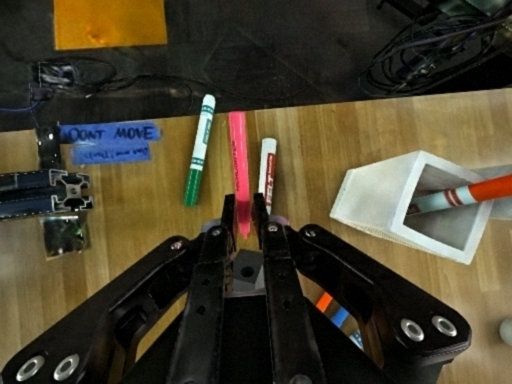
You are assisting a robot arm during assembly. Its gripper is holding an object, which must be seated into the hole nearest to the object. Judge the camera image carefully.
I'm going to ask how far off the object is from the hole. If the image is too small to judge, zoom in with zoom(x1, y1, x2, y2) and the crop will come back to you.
zoom(190, 190, 300, 300)
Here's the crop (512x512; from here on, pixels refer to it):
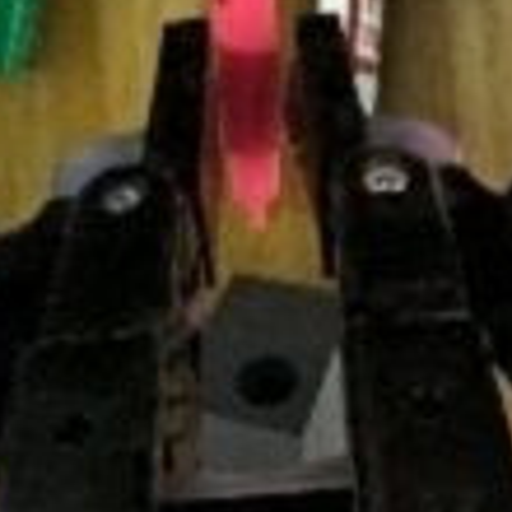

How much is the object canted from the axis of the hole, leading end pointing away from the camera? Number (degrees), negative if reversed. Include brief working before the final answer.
If it were straight, the object would be seen about 54° from end-on
It's seen about 45° from end-on
Its rear end leans 54 - 45 = 9° towards the camera, so its leading end points away from the camera
Answer: 9

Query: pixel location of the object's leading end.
(258, 227)

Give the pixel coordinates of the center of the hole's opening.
(267, 380)

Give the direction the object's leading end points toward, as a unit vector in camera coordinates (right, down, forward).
[0.02, 0.87, 0.49]

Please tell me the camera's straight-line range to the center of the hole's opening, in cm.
17.4 cm

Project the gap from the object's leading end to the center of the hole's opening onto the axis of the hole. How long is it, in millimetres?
36.3 mm

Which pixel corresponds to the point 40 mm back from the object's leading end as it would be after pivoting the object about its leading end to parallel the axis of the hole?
(245, 24)

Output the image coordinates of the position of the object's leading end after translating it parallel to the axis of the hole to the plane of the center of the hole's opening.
(268, 380)

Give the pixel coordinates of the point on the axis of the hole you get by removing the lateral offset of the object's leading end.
(257, 227)
